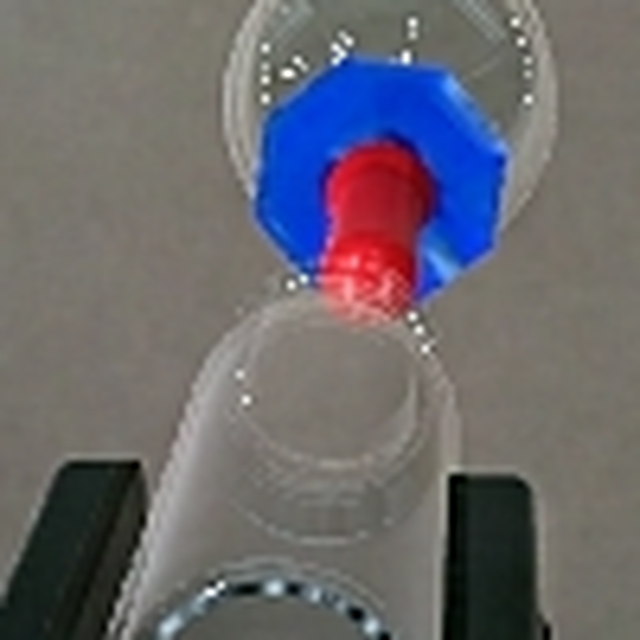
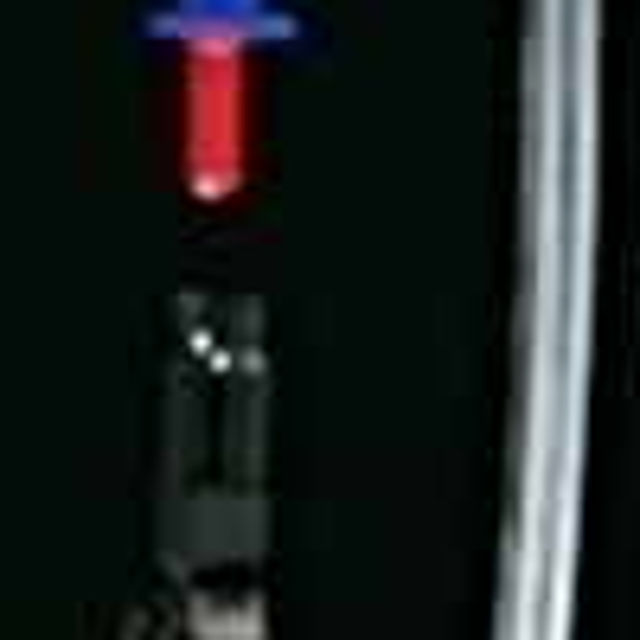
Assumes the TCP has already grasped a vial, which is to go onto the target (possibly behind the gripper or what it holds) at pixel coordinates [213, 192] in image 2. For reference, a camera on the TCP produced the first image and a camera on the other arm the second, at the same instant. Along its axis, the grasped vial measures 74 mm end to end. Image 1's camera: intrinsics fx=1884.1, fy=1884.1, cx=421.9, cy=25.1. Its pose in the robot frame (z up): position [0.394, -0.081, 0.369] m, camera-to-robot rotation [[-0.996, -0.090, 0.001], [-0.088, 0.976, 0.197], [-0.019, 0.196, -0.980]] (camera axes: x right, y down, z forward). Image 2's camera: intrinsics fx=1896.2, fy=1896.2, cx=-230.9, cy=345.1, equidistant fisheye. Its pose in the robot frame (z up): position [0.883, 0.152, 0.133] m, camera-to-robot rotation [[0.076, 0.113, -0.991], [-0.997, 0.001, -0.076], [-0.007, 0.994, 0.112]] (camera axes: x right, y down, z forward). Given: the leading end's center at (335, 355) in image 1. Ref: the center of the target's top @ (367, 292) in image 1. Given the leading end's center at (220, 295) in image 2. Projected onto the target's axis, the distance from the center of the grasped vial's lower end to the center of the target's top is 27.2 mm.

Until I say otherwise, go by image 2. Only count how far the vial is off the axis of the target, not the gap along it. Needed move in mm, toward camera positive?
-2 mm
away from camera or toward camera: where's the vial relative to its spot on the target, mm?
toward camera, 2 mm
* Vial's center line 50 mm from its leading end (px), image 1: (296, 578)
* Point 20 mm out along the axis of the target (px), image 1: (359, 351)
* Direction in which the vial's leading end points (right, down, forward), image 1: [0.02, -0.20, 0.98]
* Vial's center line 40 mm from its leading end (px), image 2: (214, 443)
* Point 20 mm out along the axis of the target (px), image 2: (211, 267)
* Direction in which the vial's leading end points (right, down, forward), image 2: [0.01, -0.99, -0.11]
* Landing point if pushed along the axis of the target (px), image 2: (223, 192)
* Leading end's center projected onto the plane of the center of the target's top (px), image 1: (349, 274)
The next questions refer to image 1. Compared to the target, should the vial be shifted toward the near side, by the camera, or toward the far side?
Toward the far side, 2 mm.
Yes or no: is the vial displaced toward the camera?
Yes
